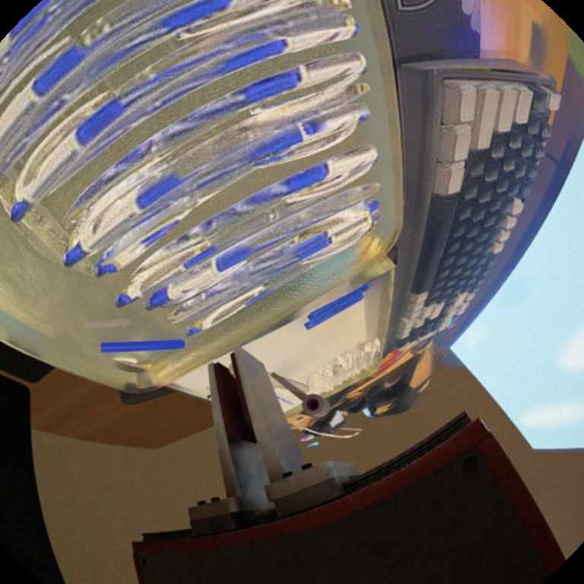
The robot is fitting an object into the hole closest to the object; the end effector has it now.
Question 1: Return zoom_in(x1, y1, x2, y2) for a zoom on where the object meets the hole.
zoom_in(260, 350, 360, 450)
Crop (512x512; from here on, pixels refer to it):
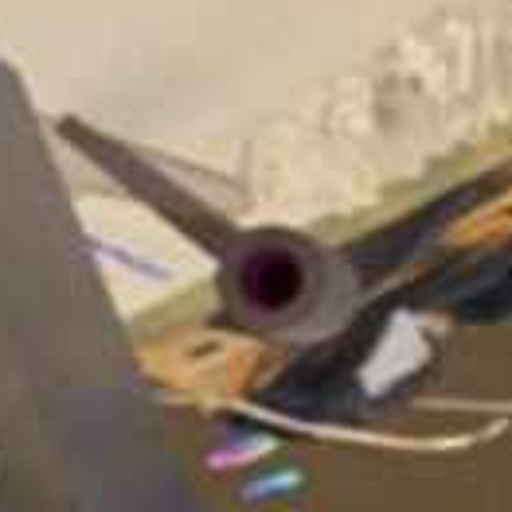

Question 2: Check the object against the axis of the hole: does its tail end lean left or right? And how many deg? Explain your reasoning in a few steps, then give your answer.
Leading end at (246, 203)
50 mm back along its center line: (147, 177)
If it were straight, that would be at (169, 158)
The difference has a component of 22.2 px left
At about 6.23 px/mm, that's 22.2 / 6.23 = 3.6 mm
Its tail end leans asin(3.6 / 50) = 4° that way, so its leading end points right
Final answer: left, 4°

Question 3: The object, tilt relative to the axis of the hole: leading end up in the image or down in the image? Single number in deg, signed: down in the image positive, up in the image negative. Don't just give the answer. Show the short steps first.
Leading end at (246, 203)
50 mm back along its center line: (147, 177)
If it were straight, that would be at (169, 158)
The difference has a component of 16.9 px down in the image
At about 6.23 px/mm, that's 16.9 / 6.23 = 2.7 mm
Its tail end leans asin(2.7 / 50) = 3° that way, so its leading end points up in the image
Final answer: -3

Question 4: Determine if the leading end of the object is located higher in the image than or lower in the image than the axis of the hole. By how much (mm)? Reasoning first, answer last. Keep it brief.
Leading end at (246, 203), hole at (269, 278)
Gap along the axis ≈ 11.3 mm
Pushed straight in, it lands at (260, 211)
Its miss has a component of 67.5 px up in the image
Scale that way ≈ 4.96 px/mm
Offset = 67.5 / 4.96 = 13.6 mm
Final answer: higher, 13.6 mm
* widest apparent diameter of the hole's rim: 61 px
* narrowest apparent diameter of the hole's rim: 58 px
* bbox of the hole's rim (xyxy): [240, 249, 299, 308]
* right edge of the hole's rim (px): (300, 277)
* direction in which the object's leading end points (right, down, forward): [0.36, 0.42, 0.84]
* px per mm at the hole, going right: 5.1
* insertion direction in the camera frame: [0.29, 0.48, 0.83]
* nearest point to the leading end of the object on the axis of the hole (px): (256, 273)
